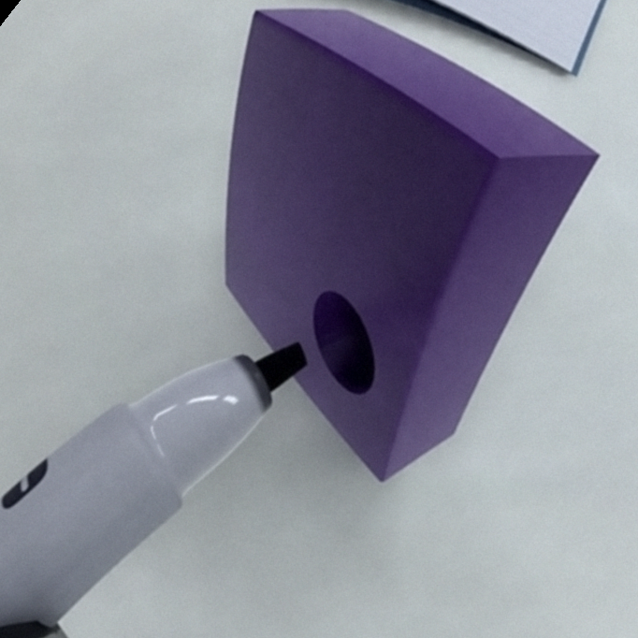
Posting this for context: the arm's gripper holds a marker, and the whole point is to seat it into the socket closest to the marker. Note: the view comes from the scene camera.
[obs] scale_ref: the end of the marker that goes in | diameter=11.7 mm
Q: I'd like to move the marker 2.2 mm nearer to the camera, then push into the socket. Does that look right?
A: No. Tilt the marker's rear end 5° toward the top of the picture and 3° nearer to the camera, pivoting on its leading end. Then make that move, and slide it straight in.
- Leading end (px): (305, 351)
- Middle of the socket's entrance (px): (341, 343)
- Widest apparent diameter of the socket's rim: 109 px
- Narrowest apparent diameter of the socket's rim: 51 px
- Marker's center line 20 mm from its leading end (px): (190, 425)
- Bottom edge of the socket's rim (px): (362, 394)
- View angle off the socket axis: 63°
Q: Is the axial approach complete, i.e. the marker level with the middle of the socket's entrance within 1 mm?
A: No
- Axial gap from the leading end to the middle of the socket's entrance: 4.9 mm
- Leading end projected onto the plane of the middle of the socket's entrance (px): (332, 338)
